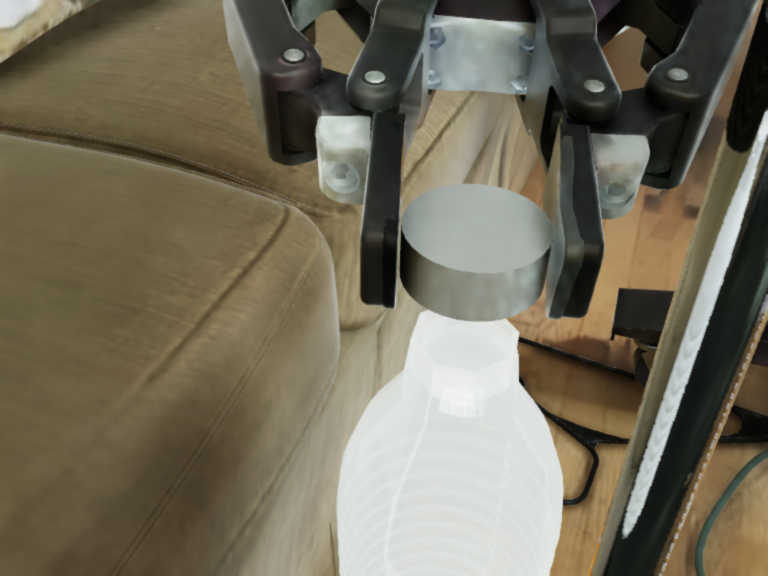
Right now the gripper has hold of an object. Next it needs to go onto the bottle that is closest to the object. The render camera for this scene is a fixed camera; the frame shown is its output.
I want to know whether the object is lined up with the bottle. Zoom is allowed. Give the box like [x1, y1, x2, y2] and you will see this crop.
[360, 180, 620, 440]
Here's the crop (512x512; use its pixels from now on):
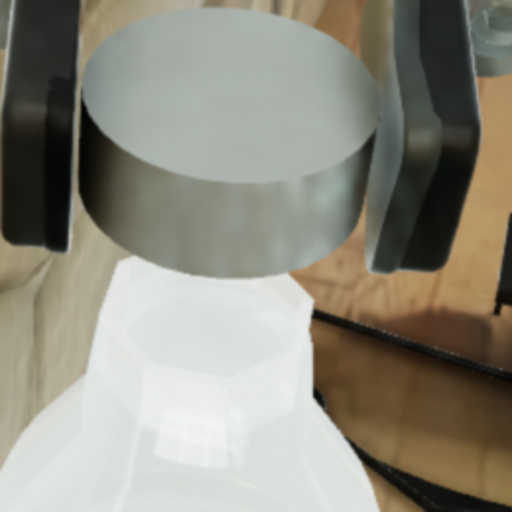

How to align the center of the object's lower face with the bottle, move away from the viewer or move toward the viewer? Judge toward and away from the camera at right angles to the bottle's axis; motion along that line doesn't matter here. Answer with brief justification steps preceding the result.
Lower end at (219, 183), bottle at (206, 308)
Gap along the axis ≈ 21.0 mm
Pushed straight on, it lands at (205, 326)
Its miss has a component of 18.8 px toward the viewer
Scale that way ≈ 6.21 px/mm
Offset = 18.8 / 6.21 = 3.0 mm
So: away

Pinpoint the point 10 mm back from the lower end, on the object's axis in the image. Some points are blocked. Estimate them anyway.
(228, 105)

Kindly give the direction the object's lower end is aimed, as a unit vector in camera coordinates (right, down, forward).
[-0.02, 0.76, 0.64]

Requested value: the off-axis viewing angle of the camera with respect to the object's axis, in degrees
51

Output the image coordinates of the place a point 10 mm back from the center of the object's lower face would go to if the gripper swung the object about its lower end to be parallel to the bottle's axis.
(227, 106)
